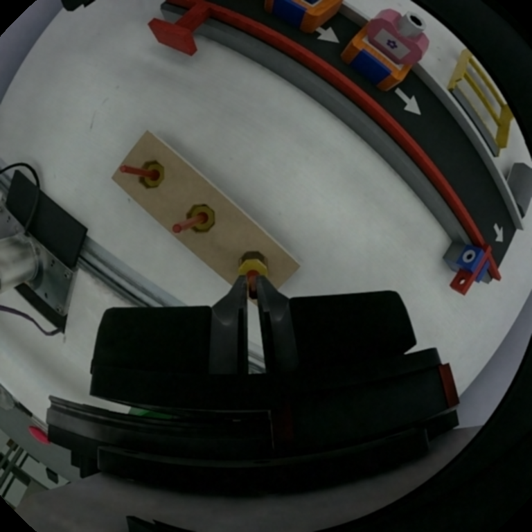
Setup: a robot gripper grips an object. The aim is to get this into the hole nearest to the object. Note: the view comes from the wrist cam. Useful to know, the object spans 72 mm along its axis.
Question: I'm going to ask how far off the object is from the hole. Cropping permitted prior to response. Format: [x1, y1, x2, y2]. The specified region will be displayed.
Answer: [200, 230, 300, 330]
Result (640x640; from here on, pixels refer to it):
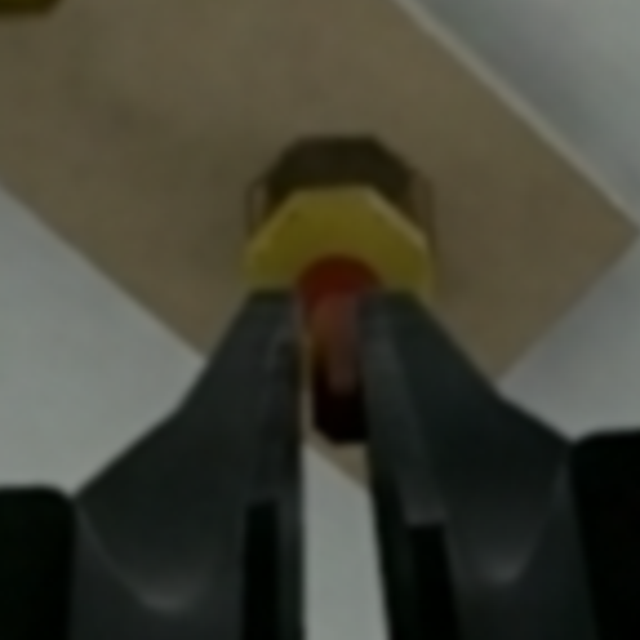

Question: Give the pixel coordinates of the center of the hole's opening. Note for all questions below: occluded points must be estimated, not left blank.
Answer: (340, 223)

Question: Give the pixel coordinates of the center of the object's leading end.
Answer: (335, 244)

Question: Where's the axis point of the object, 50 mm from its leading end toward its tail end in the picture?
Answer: (341, 351)

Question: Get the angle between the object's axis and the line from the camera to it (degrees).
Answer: 12°

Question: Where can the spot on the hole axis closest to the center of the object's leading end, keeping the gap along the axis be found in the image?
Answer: (342, 248)

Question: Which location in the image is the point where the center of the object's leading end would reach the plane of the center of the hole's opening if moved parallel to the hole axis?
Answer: (334, 219)

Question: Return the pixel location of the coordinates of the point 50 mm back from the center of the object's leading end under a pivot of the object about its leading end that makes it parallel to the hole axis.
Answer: (343, 382)

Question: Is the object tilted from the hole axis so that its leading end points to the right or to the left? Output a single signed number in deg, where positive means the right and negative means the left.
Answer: 0

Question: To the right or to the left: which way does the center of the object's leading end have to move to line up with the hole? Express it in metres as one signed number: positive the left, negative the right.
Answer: -0.0008

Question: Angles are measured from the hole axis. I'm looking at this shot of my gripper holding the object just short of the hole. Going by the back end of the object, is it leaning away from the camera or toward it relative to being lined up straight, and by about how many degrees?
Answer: Toward the camera, 4°

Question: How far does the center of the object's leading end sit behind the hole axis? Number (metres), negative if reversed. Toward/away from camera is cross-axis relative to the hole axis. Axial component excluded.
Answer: -0.0007
